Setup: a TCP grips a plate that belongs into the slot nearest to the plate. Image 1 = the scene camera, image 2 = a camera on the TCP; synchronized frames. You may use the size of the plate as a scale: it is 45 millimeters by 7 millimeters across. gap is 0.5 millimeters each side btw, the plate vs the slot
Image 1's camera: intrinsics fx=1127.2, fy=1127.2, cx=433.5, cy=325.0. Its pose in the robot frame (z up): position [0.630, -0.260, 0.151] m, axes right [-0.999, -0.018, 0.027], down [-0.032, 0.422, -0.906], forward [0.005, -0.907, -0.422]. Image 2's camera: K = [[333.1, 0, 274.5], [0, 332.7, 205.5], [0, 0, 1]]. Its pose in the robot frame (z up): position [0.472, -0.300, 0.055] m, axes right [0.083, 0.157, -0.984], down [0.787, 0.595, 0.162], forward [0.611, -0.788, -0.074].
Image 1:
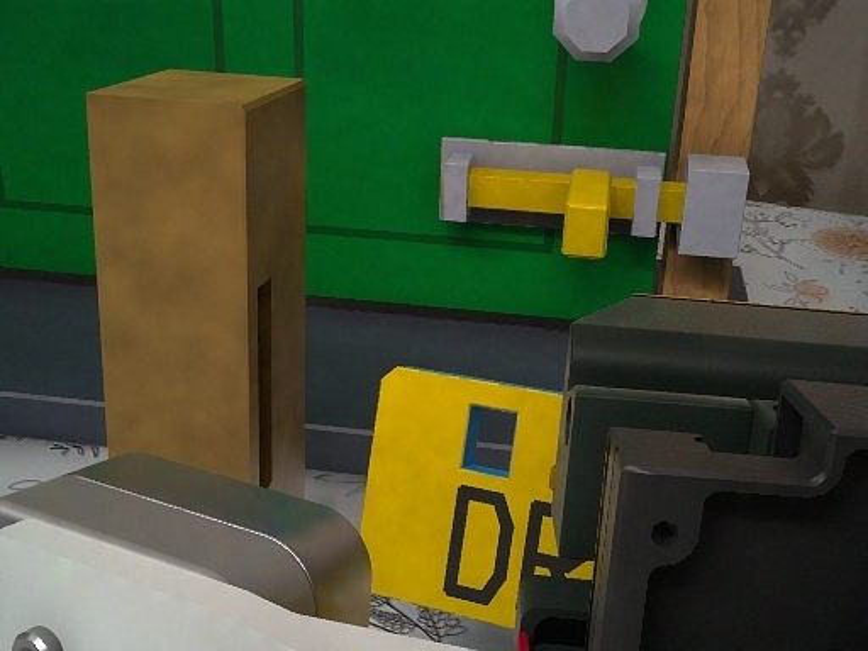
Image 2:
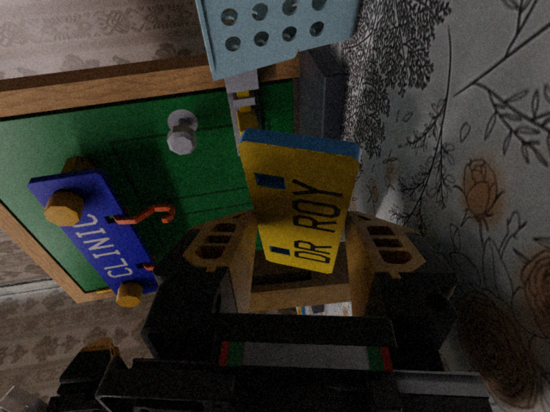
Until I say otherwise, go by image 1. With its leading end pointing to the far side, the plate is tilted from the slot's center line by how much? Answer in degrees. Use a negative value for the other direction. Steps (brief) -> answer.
If it were straight, the plate would be seen about 78° from end-on
It's seen about 67° from end-on
Its rear end leans 78 - 67 = 11° to the near side, so its leading end points to the far side
Answer: 11

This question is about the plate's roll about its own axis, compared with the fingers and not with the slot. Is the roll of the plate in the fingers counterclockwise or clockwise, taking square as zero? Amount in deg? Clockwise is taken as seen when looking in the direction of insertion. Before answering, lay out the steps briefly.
Across its leading end, its midline runs from (359, 577) to (388, 371)
Square in the fingers, that would run from (368, 572) to (380, 373)
So it's rolled about 11° clockwise
Answer: Clockwise, 11 degrees

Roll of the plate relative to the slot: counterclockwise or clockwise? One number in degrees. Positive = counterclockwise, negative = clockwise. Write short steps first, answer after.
Across its leading end, its midline runs from (359, 577) to (388, 371)
Matched to the slot, that would run from (374, 566) to (373, 377)
So it's rolled about 19° clockwise
Answer: -19

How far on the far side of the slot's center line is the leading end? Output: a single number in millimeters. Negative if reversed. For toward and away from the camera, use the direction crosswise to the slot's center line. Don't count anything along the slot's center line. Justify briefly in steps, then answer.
Image 1: leading end at (374, 474), slot at (265, 390)
Image 2: leading end at (299, 263), slot at (280, 278)
Let g be the gap along the axis, d the offset away from image 1's camera, and s the offset downward in image 1
s ≈ 14.0 mm
In image 1 it looks 23.7 mm out along the axis: 0.95 g + 0.31 d - 0.01 s = 23.7
In image 2 it looks 9.1 mm out along the axis: 0.49 g + 0.79 d - 0.37 s = 9.1
Solving: g = 24.1 mm, d = 3.1 mm
Answer: 3.1

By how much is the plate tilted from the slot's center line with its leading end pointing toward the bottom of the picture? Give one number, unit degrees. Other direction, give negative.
-4

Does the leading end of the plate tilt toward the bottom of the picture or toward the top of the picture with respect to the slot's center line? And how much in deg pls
Up, 4 degrees
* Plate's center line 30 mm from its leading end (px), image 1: (515, 504)
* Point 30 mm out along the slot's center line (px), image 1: (409, 408)
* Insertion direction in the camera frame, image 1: [-0.98, -0.11, 0.17]
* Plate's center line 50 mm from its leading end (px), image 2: (299, 231)
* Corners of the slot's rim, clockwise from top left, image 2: (248, 276), (310, 270), (311, 280), (249, 286)
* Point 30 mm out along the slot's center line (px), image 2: (278, 256)
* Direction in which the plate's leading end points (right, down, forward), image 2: [0.07, 0.50, 0.86]
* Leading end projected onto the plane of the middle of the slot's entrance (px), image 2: (299, 280)
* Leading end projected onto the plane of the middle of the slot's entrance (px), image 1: (260, 459)

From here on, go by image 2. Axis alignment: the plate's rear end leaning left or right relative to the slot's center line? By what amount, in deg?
Left, 1 degree
